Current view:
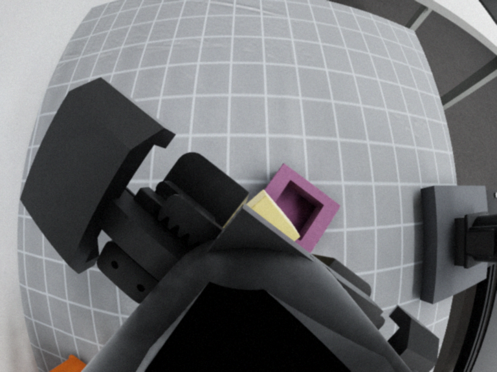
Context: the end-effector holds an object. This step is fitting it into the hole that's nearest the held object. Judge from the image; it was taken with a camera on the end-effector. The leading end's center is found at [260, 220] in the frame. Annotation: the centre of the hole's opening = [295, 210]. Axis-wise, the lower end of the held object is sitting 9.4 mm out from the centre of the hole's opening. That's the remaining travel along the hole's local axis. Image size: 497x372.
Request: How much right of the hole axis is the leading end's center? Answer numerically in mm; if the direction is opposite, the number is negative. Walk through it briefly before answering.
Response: Leading end at [260, 220], hole at [295, 210]
Gap along the axis ≈ 9.4 mm
Pushed straight in, it lands at [259, 220]
Its miss has a component of 36.5 px left
Scale that way ≈ 1.21 px/mm
Offset = 36.5 / 1.21 = 30.2 mm
Answer: -30.2

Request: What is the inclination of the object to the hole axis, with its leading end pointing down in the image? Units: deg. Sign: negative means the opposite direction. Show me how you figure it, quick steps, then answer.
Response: Leading end at [260, 220]
10 mm back along its center line: [260, 224]
If it were straight, that would be at [261, 220]
The difference has a component of 3.9 px down in the image
At about 1.38 px/mm, that's 3.9 / 1.38 = 2.8 mm
Its back end leans asin(2.8 / 10) = 16° that way, so its leading end points up in the image
Answer: -16

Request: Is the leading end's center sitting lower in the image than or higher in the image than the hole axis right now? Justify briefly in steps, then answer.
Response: Leading end at [260, 220], hole at [295, 210]
Gap along the axis ≈ 9.4 mm
Pushed straight in, it lands at [259, 220]
Its miss has a component of 10.2 px down in the image
Scale that way ≈ 1.23 px/mm
Offset = 10.2 / 1.23 = 8.3 mm
Answer: Lower

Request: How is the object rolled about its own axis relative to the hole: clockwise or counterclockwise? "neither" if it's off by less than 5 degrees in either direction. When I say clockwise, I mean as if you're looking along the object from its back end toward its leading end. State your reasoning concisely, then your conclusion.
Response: Across its leading end, its midline runs from [243, 234] to [278, 206]
Matched to the hole, that would run from [247, 237] to [274, 202]
So it's rolled about 13° clockwise
Answer: Clockwise

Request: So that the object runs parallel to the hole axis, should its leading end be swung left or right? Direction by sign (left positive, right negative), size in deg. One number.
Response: 4

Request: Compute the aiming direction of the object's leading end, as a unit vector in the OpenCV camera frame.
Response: [0.03, -0.12, 0.99]

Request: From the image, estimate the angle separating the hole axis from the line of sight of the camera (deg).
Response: 15 degrees
